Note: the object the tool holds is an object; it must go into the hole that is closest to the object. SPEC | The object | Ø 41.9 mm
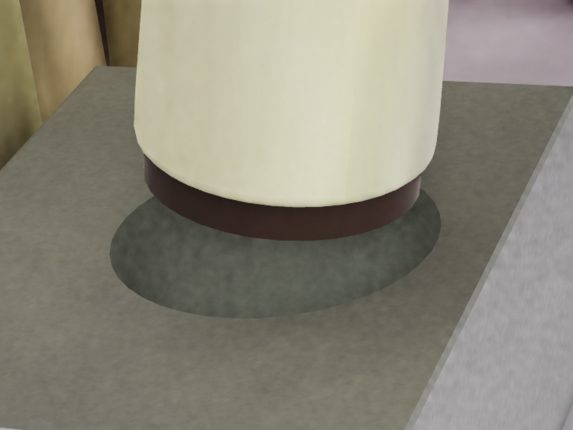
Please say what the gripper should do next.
Tilt the object's back end 9° to the left, pivoting on its leading end. Move the object 2.0 mm to the left. Then slide it straight in.
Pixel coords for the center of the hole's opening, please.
x=274, y=233
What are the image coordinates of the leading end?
x=281, y=175
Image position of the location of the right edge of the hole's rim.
x=440, y=215
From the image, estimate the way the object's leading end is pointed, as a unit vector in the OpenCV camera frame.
[-0.05, 0.85, 0.52]
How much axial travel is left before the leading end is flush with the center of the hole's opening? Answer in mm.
9.6 mm
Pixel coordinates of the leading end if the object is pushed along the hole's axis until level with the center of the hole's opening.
x=288, y=235
